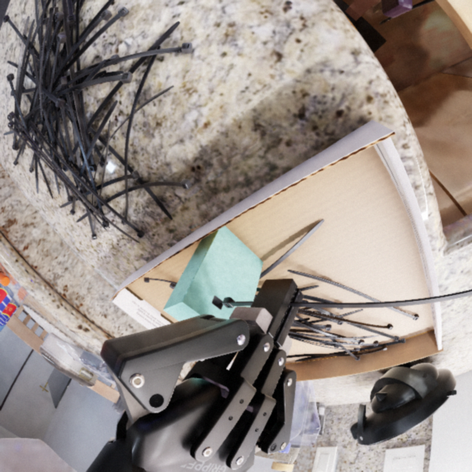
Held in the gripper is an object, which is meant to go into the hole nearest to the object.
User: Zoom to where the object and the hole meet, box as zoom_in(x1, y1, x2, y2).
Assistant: zoom_in(180, 250, 280, 350)
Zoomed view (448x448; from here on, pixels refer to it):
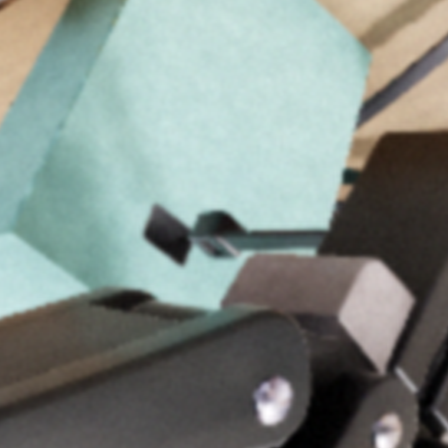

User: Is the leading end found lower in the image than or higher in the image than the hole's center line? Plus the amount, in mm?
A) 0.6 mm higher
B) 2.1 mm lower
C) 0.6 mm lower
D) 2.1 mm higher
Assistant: B

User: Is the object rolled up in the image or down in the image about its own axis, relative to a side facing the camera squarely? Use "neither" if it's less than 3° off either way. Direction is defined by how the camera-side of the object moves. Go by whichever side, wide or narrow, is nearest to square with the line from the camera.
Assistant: Up

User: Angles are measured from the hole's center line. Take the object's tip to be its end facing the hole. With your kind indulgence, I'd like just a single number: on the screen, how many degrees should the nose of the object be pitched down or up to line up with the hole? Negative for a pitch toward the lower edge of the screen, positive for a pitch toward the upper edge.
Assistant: -14°
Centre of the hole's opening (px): (169, 235)
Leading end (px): (203, 236)
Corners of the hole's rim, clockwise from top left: (156, 203), (195, 233), (182, 266), (142, 236)
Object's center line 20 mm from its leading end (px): (292, 237)
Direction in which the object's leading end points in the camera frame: [-0.71, 0.19, 0.68]
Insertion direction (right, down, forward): [-0.68, 0.42, 0.60]
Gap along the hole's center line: 8.2 mm
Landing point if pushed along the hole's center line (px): (172, 247)
